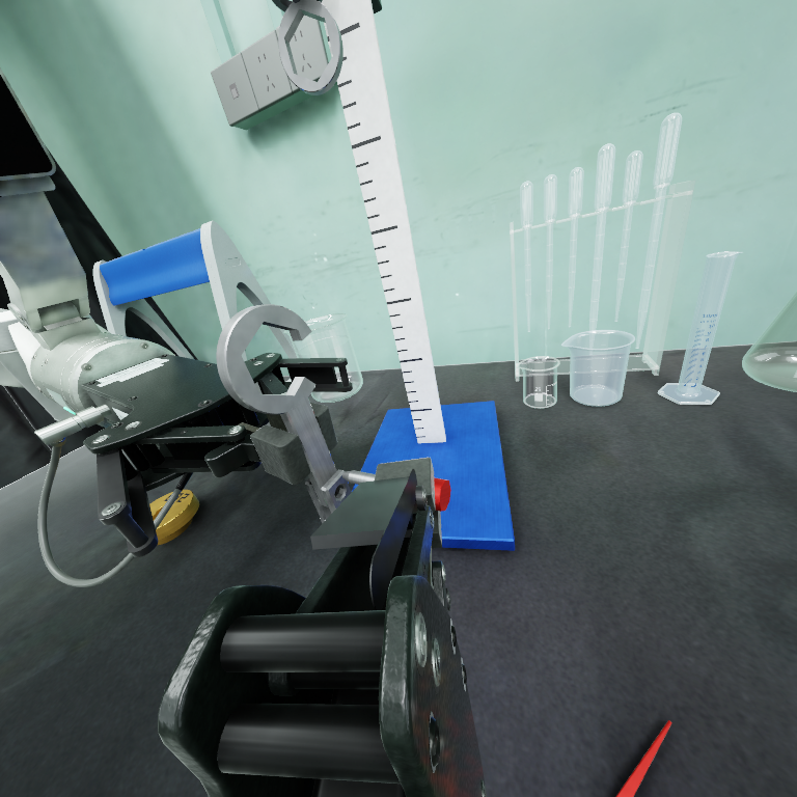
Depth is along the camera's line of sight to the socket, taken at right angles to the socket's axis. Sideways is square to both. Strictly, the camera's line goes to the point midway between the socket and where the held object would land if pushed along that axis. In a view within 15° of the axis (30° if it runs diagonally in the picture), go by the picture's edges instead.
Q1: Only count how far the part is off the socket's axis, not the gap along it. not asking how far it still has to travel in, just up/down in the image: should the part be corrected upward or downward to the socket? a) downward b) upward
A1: a
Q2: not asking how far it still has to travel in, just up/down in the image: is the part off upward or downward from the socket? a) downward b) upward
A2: b
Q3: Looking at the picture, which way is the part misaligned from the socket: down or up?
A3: Up
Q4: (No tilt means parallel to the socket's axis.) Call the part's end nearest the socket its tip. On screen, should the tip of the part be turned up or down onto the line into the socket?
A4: up
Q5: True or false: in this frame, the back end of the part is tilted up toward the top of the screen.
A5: True
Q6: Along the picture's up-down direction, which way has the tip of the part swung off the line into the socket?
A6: Downward
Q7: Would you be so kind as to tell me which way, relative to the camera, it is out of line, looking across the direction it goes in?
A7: Toward the camera
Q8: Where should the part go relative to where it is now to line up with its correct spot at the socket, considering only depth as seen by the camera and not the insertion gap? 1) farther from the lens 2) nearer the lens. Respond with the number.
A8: 1
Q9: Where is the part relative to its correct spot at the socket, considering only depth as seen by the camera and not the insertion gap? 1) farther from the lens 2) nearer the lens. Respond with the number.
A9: 2
